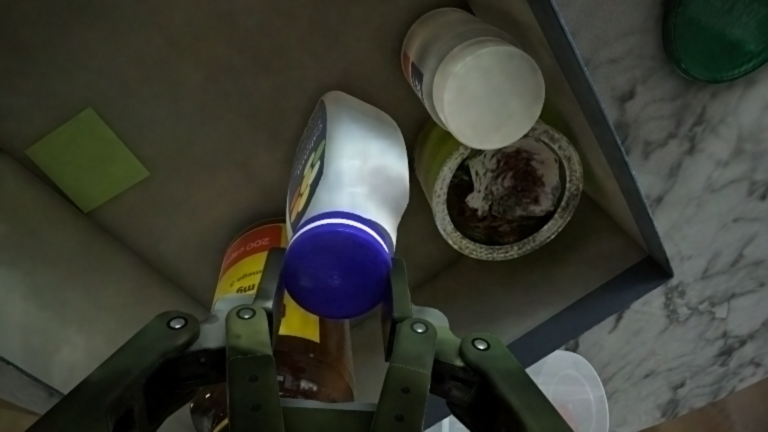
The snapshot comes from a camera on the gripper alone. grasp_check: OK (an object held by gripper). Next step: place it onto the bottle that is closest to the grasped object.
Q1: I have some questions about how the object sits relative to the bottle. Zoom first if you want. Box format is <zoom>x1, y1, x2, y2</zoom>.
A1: <zoom>200, 100, 420, 320</zoom>
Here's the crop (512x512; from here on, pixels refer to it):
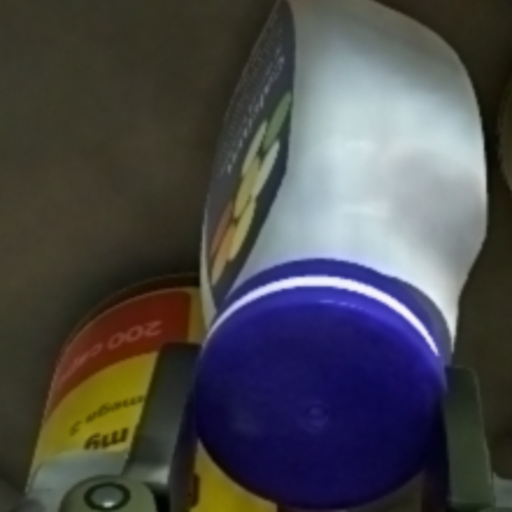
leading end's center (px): (324, 363)
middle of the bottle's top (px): (358, 356)
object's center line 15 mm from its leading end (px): (318, 413)
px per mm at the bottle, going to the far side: 4.9
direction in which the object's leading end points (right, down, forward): [-0.01, -0.46, 0.89]
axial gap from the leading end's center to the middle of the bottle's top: 4.3 mm
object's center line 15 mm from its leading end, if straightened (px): (329, 415)
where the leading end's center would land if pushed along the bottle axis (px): (323, 349)

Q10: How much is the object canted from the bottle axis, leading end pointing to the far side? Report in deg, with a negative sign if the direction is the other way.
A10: +2

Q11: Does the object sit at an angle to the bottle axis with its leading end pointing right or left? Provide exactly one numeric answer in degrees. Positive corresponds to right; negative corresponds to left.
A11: +7
